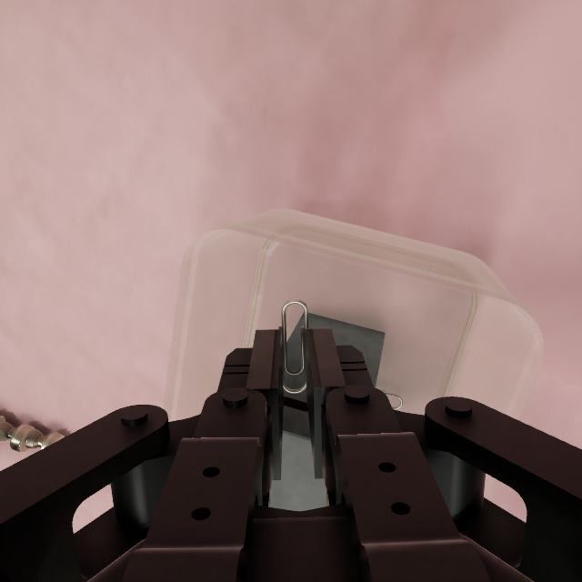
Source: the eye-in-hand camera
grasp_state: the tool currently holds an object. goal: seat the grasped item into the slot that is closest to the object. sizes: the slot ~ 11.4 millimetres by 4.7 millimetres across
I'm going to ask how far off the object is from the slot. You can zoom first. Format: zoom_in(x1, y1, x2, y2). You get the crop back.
zoom_in(220, 270, 390, 440)
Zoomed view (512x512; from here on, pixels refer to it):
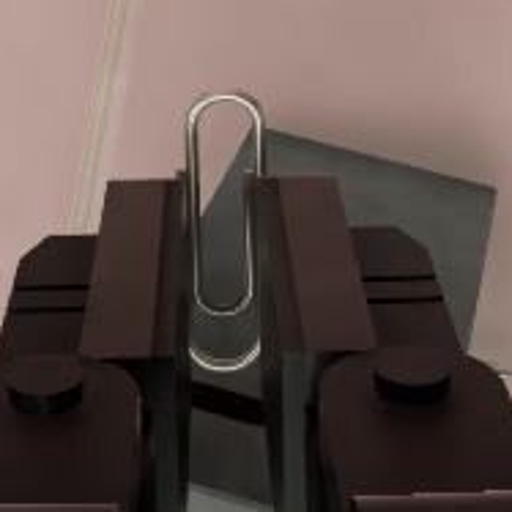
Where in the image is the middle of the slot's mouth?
(212, 399)
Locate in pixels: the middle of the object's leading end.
(225, 371)
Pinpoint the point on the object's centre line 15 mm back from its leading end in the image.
(222, 227)
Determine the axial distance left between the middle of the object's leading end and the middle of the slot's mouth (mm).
6
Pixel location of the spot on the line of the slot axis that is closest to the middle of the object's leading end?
(224, 342)
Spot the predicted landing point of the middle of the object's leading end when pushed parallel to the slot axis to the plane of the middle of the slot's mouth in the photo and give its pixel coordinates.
(213, 430)
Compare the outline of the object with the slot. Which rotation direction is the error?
Counterclockwise
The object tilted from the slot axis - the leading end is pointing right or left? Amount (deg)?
11.5° right
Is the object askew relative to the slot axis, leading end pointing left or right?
right
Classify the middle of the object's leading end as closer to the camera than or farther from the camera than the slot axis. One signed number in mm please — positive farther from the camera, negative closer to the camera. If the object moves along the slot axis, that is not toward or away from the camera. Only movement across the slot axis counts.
-5
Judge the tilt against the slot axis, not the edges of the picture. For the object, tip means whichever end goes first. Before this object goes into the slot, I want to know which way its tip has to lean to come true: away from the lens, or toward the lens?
Toward the lens
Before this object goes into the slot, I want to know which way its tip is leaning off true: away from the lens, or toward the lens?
Away from the lens
